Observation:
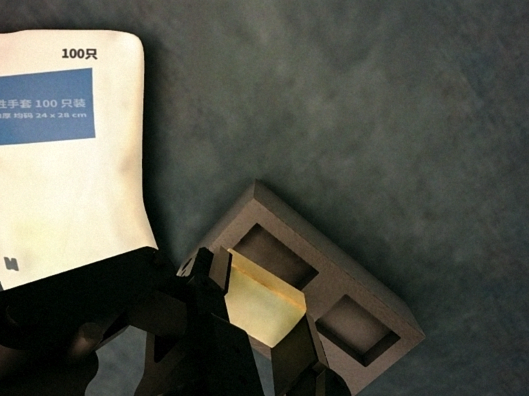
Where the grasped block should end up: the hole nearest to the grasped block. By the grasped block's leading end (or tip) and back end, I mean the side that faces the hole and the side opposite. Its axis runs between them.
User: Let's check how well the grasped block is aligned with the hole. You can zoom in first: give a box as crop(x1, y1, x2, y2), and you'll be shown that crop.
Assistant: crop(150, 140, 380, 370)
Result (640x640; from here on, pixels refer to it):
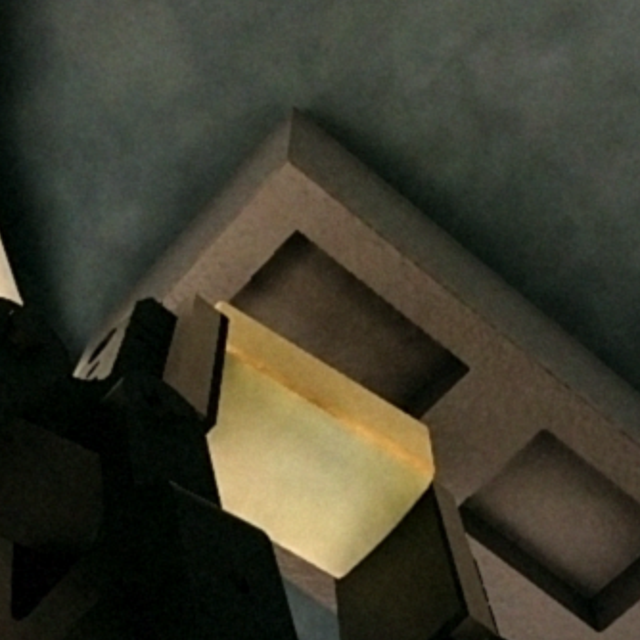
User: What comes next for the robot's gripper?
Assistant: Roll the grasped block 7° clockwise, as seen from its back end. Shift the grasped block 8.6 mm right. Then push it straight in.
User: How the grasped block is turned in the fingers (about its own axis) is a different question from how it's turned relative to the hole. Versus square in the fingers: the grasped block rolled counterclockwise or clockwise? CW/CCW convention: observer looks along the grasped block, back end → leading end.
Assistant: Counterclockwise
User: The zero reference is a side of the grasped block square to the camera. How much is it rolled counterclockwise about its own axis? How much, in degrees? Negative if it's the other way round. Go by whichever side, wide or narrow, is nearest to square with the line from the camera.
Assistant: -29
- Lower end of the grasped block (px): (285, 413)
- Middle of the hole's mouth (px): (336, 350)
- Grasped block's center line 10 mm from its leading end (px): (282, 447)
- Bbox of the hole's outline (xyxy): [200, 228, 471, 463]
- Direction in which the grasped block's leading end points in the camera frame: [0.02, -0.30, 0.95]
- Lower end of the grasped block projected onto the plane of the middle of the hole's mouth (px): (290, 348)
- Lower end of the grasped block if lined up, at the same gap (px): (336, 416)
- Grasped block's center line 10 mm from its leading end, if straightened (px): (282, 448)
